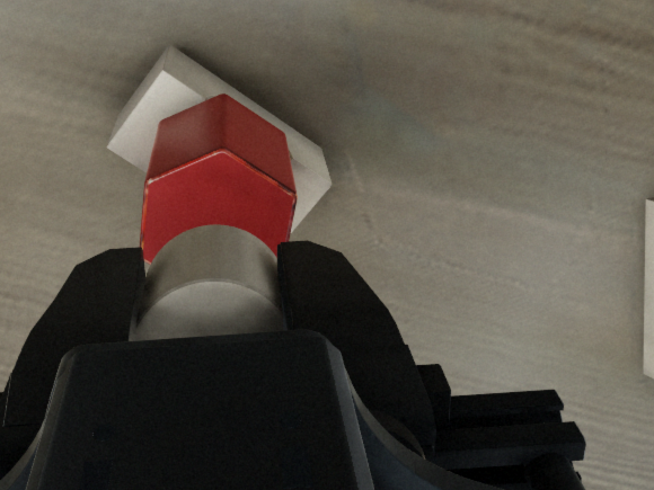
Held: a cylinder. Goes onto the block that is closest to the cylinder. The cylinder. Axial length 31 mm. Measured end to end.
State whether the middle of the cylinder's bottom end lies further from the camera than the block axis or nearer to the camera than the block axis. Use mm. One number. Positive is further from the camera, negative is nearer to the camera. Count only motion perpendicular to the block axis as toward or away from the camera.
-2.9
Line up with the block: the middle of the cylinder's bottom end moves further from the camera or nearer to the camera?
Further
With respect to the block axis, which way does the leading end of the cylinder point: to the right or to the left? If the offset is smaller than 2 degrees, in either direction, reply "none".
none
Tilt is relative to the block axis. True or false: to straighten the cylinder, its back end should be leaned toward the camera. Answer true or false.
false
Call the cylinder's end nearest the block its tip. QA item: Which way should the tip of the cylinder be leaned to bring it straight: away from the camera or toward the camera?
The tip should be leaned 12° toward the camera.
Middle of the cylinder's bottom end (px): (215, 292)
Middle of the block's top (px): (217, 227)
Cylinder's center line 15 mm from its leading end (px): (214, 323)
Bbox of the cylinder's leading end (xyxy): [144, 223, 285, 358]
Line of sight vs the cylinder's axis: 22 degrees
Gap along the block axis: 31.9 mm
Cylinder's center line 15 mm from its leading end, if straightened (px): (214, 338)
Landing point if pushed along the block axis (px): (217, 217)
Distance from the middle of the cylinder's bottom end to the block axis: 2.9 mm
